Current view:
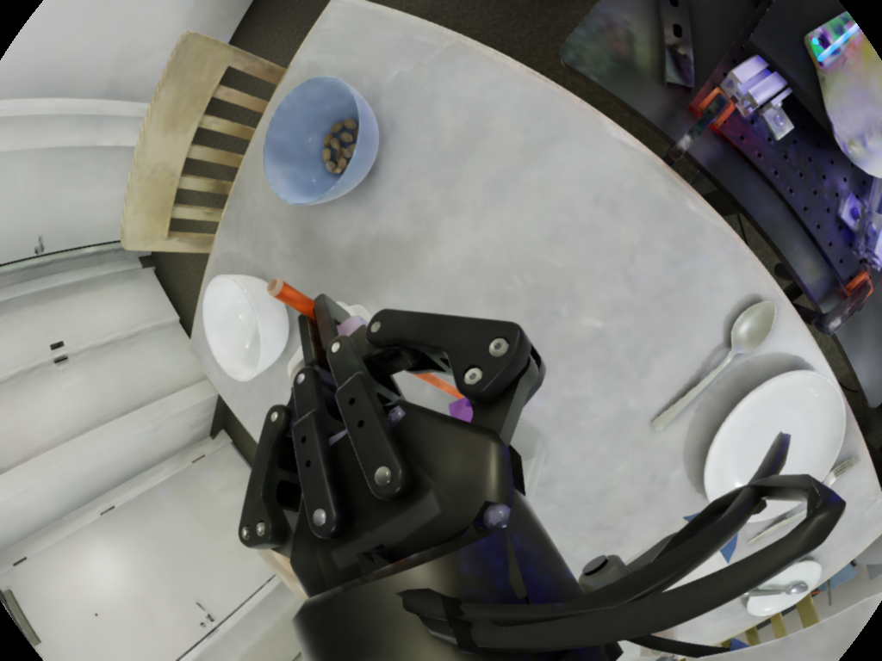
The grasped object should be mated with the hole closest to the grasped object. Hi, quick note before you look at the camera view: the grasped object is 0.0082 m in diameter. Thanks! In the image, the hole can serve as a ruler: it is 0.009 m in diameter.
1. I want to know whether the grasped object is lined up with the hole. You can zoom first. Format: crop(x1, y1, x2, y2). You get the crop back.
crop(400, 350, 500, 450)
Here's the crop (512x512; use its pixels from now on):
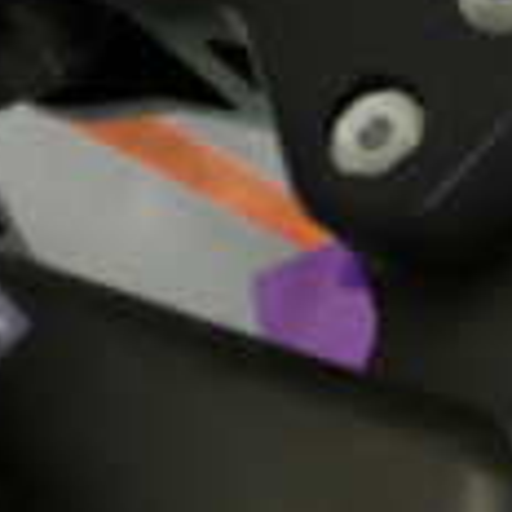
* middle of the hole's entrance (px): (359, 269)
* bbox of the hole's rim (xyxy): [339, 246, 380, 292]
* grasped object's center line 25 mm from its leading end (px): (261, 202)
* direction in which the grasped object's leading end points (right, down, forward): [0.39, 0.35, 0.85]
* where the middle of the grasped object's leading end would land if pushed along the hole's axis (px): (341, 247)
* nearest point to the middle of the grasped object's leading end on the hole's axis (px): (329, 252)
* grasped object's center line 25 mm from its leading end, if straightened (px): (232, 184)
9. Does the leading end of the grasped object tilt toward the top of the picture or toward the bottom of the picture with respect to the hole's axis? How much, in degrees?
1° up
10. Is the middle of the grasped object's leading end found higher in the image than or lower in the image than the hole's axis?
higher
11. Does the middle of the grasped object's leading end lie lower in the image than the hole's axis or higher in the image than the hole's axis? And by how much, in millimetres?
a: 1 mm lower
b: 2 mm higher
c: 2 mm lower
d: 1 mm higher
b
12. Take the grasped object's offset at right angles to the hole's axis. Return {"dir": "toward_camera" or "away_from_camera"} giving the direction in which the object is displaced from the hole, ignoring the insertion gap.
{"dir": "away_from_camera"}
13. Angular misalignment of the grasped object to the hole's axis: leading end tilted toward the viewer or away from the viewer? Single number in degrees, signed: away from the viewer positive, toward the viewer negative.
+16
